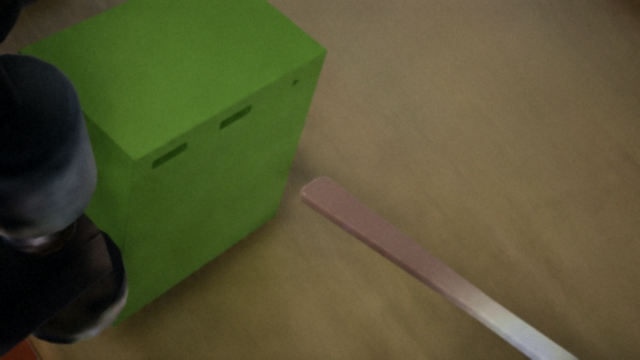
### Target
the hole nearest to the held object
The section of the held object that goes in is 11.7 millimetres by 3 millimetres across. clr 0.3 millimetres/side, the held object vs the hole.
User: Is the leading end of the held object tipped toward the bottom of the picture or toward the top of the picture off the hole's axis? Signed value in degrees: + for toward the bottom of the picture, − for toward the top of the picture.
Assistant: 6
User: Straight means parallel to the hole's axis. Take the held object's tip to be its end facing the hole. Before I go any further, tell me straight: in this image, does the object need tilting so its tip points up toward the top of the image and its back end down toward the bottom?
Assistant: Yes
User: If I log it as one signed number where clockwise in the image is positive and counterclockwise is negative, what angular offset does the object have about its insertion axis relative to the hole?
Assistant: 5°
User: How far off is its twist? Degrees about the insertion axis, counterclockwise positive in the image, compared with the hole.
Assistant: -5
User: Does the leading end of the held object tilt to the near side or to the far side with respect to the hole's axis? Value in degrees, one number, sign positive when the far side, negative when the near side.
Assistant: 5
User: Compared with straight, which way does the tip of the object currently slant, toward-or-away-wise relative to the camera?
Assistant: Away from the camera
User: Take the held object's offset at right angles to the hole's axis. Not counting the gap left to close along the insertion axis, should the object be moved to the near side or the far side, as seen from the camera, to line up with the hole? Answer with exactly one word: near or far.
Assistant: near
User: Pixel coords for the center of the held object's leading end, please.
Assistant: [309, 185]
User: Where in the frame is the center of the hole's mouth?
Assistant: [235, 117]
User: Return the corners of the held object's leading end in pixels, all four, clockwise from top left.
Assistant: [297, 189], [322, 173], [320, 181], [295, 197]
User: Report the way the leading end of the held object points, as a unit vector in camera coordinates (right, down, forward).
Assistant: [-0.75, -0.53, 0.39]
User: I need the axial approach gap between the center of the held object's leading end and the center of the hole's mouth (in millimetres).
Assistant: 28.7 mm
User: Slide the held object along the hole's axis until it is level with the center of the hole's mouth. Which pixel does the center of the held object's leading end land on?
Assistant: [238, 121]
